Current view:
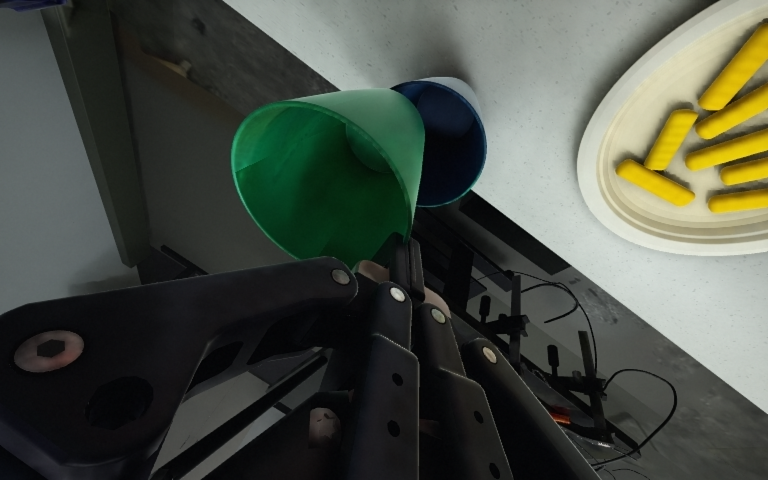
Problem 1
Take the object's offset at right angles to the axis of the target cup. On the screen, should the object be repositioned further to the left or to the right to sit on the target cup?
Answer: It should be repositioned further to the right.
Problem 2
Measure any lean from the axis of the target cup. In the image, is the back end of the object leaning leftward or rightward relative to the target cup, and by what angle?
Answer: Rightward, 2°
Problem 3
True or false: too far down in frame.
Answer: False
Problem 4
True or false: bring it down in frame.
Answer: True
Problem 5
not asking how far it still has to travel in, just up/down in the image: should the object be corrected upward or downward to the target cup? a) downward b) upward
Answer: a
